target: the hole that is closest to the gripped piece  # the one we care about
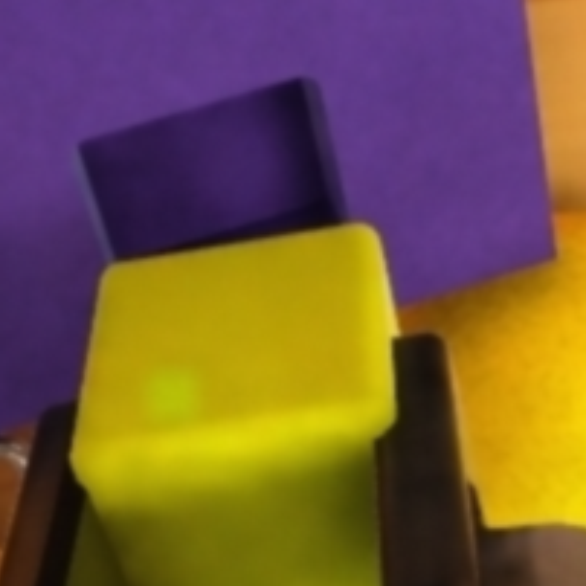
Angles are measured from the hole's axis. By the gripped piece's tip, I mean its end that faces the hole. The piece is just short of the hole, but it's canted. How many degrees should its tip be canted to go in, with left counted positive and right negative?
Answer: +13°
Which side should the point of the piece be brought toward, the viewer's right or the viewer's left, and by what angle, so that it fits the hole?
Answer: The viewer's left, 13°
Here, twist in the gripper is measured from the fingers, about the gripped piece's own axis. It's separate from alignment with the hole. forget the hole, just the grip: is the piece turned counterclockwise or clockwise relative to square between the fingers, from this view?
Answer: clockwise
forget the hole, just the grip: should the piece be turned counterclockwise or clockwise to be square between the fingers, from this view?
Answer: counterclockwise
